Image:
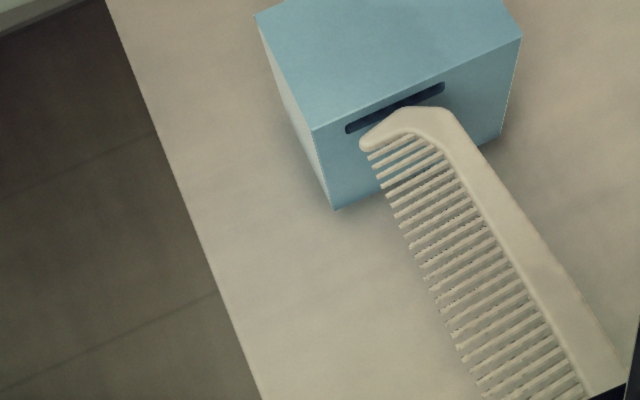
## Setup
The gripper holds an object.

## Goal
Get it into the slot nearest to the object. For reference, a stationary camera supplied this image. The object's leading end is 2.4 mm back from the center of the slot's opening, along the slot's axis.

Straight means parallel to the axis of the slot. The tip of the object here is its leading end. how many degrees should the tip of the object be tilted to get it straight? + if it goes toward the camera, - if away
+5°

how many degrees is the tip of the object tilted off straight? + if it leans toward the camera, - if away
-5°

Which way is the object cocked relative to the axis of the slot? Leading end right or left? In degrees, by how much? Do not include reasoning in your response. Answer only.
0 deg

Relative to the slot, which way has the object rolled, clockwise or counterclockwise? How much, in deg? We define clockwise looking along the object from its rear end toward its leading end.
clockwise, 6 deg

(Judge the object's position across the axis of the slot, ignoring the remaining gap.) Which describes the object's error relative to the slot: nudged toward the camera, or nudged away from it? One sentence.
It's nudged toward the camera.

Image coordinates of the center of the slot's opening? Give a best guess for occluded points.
(395, 108)

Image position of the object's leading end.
(399, 110)

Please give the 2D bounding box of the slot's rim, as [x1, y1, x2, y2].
[344, 79, 445, 135]

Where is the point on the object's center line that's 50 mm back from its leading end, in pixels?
(502, 299)

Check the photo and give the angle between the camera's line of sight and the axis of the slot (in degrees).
64 deg

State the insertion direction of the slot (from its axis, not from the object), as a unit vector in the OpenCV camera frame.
[-0.40, -0.84, 0.38]

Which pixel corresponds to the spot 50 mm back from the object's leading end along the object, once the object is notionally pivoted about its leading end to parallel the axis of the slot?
(505, 303)

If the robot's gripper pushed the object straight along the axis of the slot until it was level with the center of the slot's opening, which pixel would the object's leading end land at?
(394, 102)
